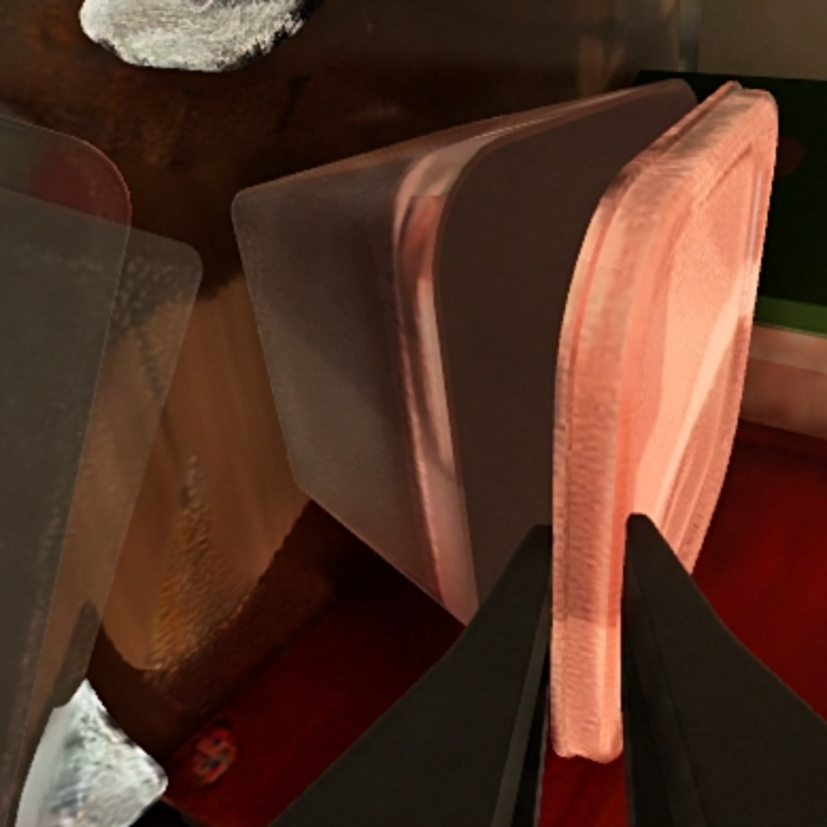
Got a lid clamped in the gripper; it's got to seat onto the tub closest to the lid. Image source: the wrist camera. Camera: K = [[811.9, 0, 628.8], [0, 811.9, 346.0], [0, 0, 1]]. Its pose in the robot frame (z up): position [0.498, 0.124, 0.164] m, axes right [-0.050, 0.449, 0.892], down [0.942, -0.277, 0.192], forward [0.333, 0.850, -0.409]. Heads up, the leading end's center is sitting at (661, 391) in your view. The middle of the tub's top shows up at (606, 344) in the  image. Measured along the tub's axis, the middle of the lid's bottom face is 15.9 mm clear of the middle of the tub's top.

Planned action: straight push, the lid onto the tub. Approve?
Not yet. Tilt the lid's rear end 10° toward the viewer, pivoting on its leading end. Move the lid 6.7 mm toward the top of the picture and 4.4 mm away from the viewer. Then push it straight on.
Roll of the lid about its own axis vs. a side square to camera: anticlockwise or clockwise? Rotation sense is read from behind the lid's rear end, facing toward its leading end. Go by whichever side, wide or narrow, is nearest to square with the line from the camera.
anticlockwise
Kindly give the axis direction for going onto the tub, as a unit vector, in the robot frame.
[0.00, 0.00, -1.00]
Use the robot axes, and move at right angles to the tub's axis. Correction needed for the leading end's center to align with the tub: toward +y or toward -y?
+y
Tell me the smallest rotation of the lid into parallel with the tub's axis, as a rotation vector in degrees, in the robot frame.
[9, -3, 0]
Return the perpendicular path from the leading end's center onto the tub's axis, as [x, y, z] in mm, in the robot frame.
[-4.4, 6.7, 0.0]
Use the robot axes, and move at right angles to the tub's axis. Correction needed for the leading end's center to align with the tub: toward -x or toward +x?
-x
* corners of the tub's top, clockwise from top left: (413, 161), (706, 65), (695, 428), (482, 693)
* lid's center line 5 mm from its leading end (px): (686, 396)
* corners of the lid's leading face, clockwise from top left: (556, 222), (748, 65), (701, 454), (549, 813)
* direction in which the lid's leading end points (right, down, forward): [-0.95, -0.19, 0.25]
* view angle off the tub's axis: 64°
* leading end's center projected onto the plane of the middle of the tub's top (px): (590, 374)
